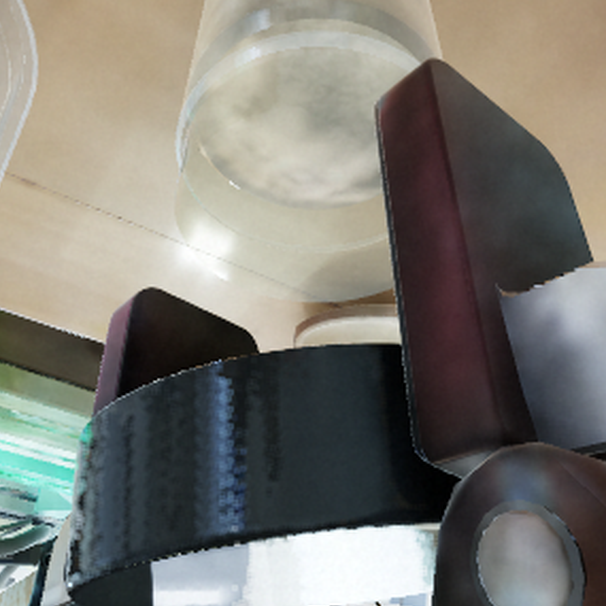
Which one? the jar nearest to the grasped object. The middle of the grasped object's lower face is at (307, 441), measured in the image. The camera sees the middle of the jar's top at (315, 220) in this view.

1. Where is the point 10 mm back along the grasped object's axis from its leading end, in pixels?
(320, 550)
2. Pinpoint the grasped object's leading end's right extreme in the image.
(526, 417)
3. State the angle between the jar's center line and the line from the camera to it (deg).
47
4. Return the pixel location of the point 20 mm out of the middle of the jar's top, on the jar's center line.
(316, 344)
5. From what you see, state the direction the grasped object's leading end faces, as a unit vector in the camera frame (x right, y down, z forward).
[-0.09, -0.81, 0.58]
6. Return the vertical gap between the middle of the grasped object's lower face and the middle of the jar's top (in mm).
33.3
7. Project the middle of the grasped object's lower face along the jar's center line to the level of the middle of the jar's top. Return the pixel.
(307, 205)
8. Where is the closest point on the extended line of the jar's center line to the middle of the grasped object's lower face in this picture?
(317, 454)
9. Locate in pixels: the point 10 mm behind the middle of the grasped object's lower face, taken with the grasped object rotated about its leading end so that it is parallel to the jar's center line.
(306, 547)
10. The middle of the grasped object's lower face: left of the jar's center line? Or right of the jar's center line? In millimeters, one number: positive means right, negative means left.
-1.1
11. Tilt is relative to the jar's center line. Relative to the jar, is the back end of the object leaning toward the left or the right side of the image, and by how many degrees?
Toward the right side, 7 degrees
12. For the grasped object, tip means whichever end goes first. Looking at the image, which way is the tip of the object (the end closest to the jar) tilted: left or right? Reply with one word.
left
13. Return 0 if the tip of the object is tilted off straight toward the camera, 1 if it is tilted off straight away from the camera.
0
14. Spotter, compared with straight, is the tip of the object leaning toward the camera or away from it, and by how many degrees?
Toward the camera, 7°
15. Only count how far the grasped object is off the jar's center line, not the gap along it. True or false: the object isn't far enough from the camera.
True
